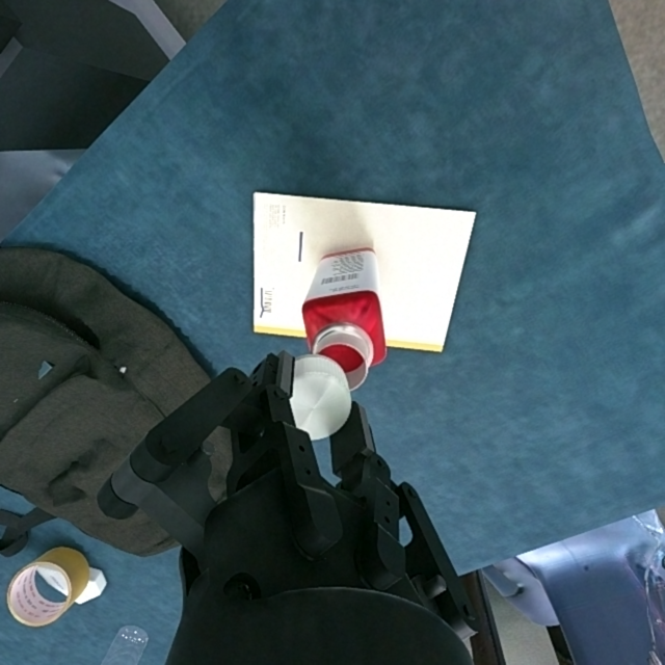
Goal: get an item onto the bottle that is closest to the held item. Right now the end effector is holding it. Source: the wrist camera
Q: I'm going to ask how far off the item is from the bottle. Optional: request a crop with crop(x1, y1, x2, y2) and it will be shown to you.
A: crop(240, 310, 410, 480)
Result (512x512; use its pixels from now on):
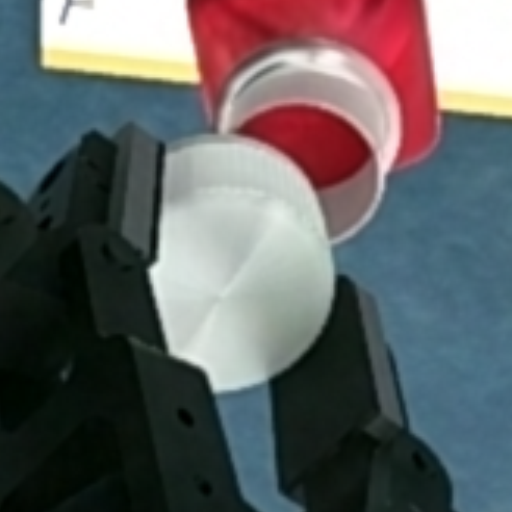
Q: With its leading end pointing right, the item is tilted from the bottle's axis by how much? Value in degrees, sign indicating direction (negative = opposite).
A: -12
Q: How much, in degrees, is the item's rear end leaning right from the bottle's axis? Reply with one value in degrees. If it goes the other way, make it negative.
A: 12
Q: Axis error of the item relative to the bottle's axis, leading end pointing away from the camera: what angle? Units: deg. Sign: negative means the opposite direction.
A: 6
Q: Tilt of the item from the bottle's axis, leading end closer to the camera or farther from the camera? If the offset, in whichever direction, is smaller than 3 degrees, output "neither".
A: farther
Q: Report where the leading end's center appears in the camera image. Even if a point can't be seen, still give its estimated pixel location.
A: (211, 236)
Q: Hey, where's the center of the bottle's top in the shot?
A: (298, 177)
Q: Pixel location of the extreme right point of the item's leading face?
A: (321, 246)
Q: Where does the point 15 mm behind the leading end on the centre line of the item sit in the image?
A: (218, 279)
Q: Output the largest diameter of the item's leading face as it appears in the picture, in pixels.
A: 223 px
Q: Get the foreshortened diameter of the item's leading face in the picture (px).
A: 196 px
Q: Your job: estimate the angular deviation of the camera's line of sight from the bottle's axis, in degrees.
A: 31 degrees
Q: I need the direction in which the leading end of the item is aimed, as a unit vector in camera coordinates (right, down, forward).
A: [-0.13, -0.37, 0.92]
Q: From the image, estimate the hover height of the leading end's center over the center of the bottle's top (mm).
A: 24.6 mm
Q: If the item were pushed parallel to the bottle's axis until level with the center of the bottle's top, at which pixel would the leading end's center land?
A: (228, 168)
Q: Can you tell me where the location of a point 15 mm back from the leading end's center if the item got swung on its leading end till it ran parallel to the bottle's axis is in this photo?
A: (199, 285)
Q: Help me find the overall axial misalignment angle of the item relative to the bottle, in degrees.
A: 13 degrees
